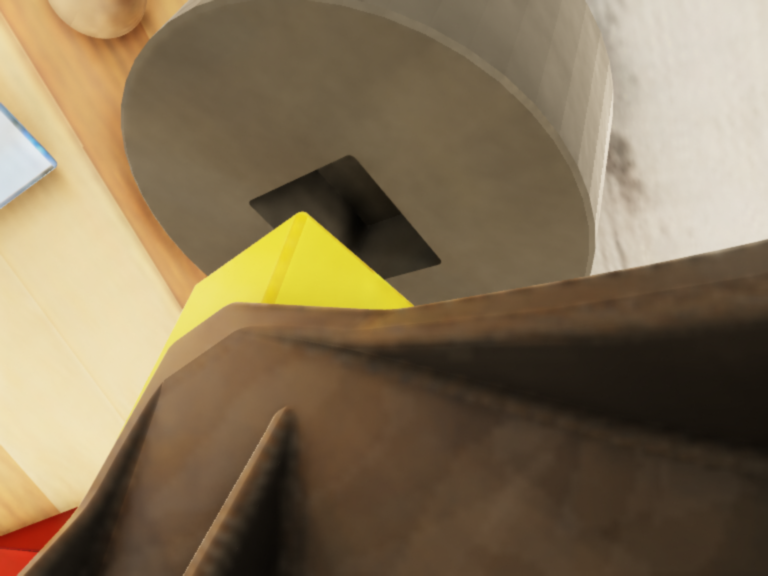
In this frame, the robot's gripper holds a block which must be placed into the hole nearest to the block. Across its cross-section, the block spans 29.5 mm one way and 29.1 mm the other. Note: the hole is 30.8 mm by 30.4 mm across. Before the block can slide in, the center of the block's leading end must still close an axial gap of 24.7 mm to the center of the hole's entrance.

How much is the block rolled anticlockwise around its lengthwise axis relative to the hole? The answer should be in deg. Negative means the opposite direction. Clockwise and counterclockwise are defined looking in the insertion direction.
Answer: 6
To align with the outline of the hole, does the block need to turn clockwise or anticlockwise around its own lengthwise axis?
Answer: Clockwise
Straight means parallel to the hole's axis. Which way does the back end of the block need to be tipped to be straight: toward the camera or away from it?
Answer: The back end needs to be tipped away from the camera.
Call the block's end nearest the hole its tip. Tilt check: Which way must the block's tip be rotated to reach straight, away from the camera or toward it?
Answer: The tip must be rotated 8° toward the camera.
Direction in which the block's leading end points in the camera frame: [0.16, -0.73, 0.67]
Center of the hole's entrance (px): (343, 232)
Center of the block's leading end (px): (311, 300)
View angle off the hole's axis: 51°
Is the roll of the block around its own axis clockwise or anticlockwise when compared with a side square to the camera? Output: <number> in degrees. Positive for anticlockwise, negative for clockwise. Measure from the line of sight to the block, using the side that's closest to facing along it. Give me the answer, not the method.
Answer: -30
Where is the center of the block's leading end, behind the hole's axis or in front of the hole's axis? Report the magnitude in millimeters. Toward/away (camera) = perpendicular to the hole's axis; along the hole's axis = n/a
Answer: In front, 10 mm
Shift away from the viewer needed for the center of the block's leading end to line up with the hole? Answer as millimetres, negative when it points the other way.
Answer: 10
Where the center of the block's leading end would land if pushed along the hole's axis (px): (358, 201)
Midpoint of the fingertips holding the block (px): (285, 386)
